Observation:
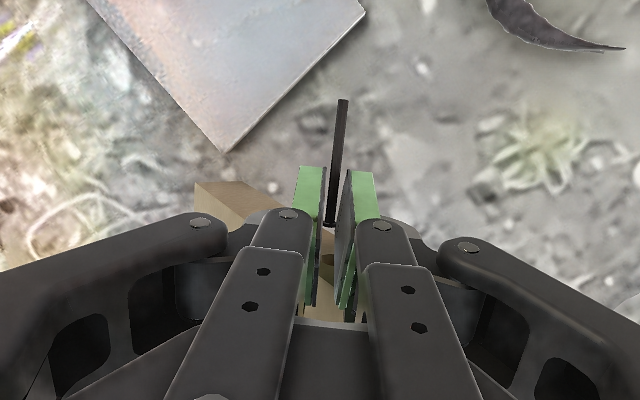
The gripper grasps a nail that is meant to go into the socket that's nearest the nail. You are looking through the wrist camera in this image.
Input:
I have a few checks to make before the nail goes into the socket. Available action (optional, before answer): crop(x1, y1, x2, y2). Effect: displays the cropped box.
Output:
crop(250, 100, 440, 290)
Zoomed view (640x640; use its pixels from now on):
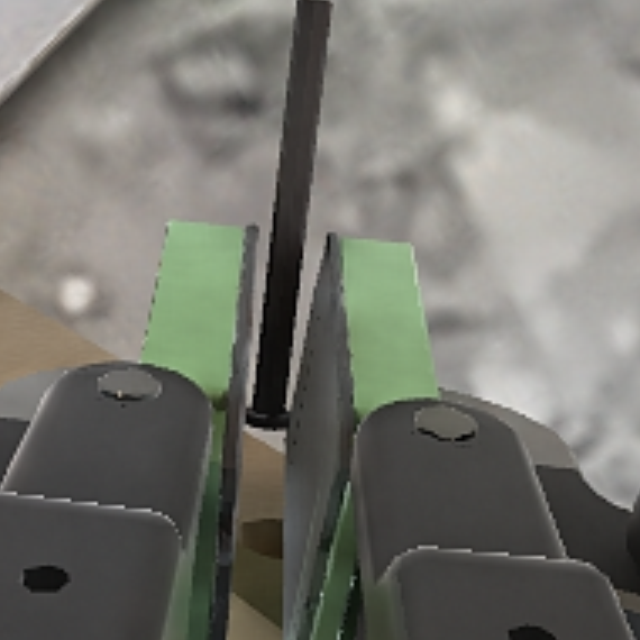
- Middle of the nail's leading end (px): (266, 423)
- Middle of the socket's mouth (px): (284, 539)
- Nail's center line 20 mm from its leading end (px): (288, 227)
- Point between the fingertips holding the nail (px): (276, 342)
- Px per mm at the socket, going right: 9.7
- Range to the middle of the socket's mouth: 14.7 cm
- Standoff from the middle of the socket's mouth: 12.3 mm
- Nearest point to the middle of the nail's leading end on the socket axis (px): (298, 426)
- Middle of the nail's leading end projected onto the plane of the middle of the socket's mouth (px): (254, 536)
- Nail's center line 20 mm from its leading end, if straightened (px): (288, 228)

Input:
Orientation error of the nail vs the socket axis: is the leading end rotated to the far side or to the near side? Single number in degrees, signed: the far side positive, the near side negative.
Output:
-2.3

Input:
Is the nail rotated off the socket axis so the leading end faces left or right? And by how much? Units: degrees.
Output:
0.0 degrees
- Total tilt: 2.3 degrees
